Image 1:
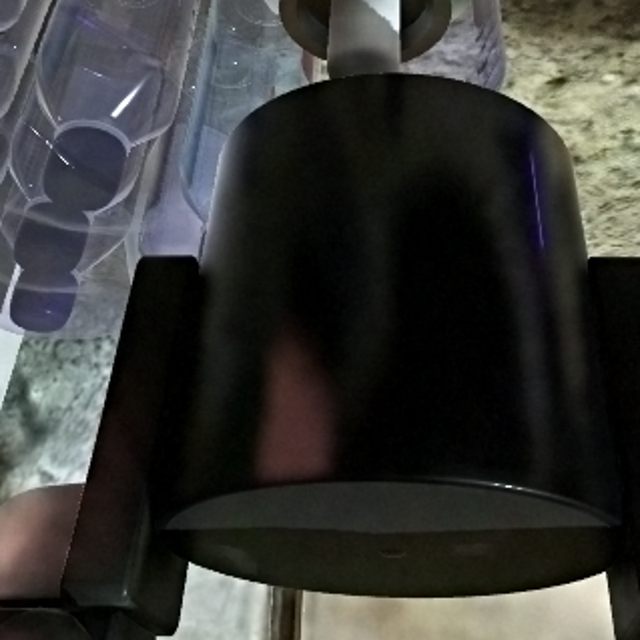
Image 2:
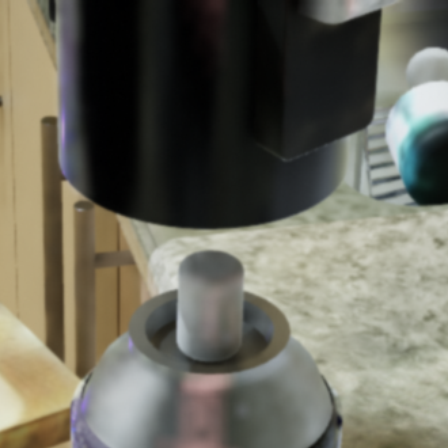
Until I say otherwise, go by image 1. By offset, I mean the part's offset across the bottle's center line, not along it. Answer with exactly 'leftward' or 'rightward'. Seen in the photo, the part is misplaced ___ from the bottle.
rightward
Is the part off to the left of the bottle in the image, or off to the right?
It's off to the right.
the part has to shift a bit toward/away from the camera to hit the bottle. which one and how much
toward, 1.5 mm
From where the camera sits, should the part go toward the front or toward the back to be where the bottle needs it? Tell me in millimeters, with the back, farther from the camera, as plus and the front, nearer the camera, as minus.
-1.5 mm
